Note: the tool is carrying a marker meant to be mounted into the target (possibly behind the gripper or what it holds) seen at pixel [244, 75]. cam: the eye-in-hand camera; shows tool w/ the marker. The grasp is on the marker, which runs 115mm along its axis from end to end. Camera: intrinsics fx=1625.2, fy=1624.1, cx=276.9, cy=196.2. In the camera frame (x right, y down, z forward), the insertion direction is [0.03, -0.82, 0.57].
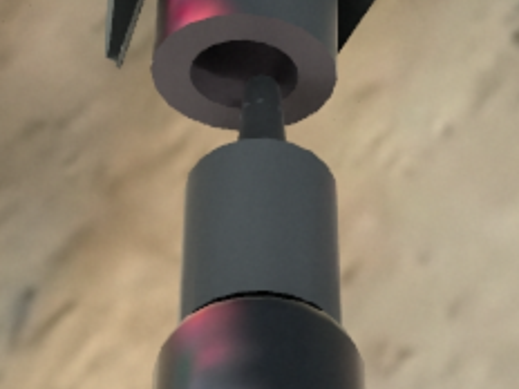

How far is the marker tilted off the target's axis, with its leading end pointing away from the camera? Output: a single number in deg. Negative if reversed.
10
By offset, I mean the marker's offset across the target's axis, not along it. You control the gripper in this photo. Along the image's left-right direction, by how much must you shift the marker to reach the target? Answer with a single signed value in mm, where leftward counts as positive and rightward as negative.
+1.5 mm
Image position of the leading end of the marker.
[261, 86]
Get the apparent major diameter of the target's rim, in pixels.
109
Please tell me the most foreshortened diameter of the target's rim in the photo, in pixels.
69
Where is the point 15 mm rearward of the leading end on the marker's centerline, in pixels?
[260, 218]
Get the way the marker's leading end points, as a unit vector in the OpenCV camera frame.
[0.00, -0.71, 0.70]
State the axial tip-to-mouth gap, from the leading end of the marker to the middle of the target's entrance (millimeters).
1.3
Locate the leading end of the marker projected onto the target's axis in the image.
[243, 87]
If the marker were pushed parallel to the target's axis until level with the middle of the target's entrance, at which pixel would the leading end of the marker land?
[262, 73]
